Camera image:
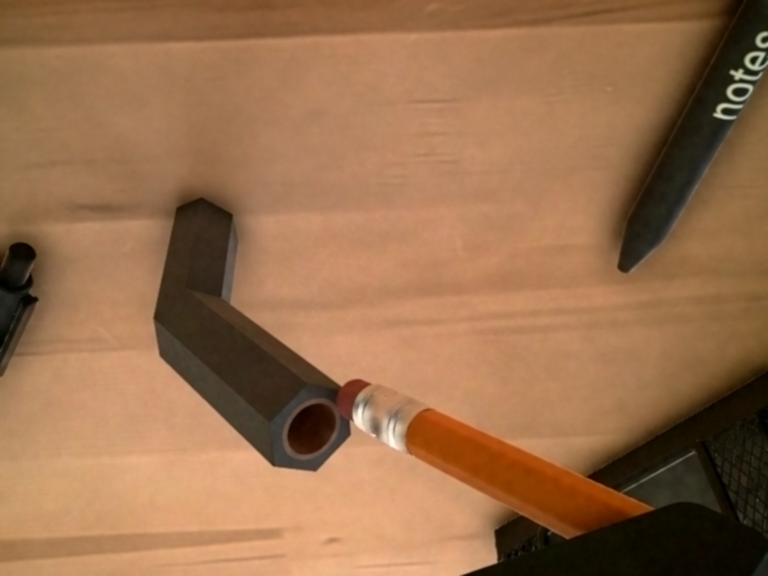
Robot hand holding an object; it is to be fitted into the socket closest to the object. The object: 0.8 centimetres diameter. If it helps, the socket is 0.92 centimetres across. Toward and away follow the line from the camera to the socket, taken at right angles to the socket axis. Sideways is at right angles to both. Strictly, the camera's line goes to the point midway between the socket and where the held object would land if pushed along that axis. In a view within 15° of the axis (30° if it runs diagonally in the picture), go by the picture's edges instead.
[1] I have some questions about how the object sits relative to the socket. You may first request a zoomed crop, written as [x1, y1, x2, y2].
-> [240, 270, 500, 530]
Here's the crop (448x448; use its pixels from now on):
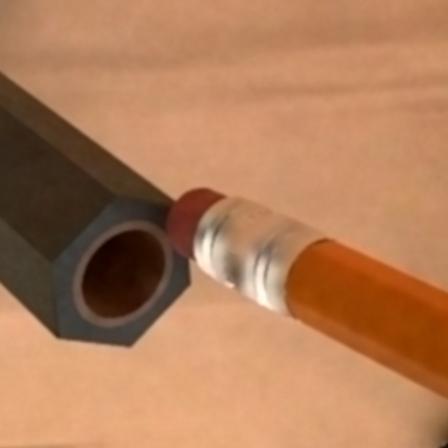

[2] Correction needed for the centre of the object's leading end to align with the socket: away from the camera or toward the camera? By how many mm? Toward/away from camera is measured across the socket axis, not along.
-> toward, 1.0 mm

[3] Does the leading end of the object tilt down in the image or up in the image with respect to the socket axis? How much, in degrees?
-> down, 7°

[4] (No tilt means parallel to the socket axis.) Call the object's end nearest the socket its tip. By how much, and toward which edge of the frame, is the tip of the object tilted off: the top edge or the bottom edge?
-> 7° toward the bottom edge
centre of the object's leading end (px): [191, 219]
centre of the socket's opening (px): [124, 274]
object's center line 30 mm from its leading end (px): [414, 328]
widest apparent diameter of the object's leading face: 71 px
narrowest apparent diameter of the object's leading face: 53 px
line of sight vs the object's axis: 41°
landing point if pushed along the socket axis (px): [182, 212]
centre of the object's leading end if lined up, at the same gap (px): [132, 281]
